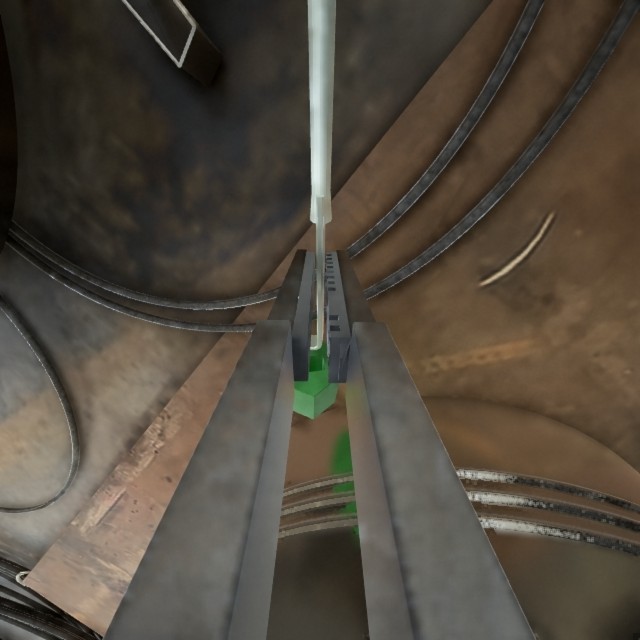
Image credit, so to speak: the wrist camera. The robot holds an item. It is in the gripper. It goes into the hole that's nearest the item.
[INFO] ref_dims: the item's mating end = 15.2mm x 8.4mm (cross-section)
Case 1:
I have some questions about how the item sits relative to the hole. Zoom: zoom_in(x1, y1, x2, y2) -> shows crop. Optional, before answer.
zoom_in(260, 310, 360, 410)
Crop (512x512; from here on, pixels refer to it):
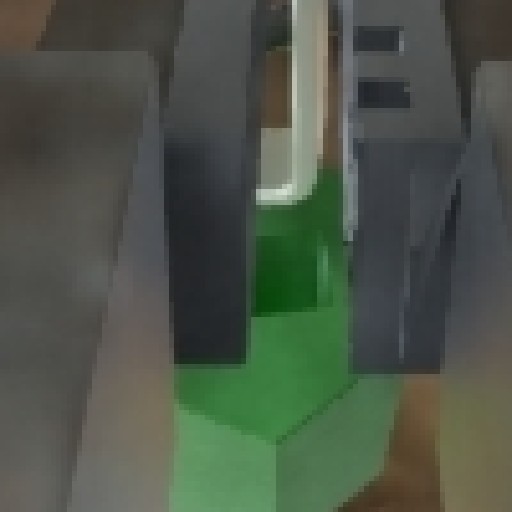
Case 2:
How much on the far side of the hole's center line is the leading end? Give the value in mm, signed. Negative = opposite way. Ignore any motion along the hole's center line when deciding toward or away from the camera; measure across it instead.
3.0
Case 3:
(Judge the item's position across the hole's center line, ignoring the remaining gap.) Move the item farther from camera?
No
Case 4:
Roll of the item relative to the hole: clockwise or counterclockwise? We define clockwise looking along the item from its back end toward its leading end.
Clockwise
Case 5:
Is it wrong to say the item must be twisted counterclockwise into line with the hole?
No
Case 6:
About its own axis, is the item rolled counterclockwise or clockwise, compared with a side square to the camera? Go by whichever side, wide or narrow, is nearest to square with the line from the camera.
Clockwise
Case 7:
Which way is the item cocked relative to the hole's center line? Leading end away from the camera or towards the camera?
Towards
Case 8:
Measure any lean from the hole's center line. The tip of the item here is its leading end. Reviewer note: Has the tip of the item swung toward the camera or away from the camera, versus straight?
The tip has swung 8° toward the camera.
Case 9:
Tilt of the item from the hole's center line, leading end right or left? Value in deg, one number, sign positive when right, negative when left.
1
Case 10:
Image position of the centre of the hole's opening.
(253, 276)
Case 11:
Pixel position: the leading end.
(243, 171)
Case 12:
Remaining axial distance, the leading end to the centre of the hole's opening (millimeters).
17.3 mm
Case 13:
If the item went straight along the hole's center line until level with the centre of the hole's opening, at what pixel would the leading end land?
(245, 251)
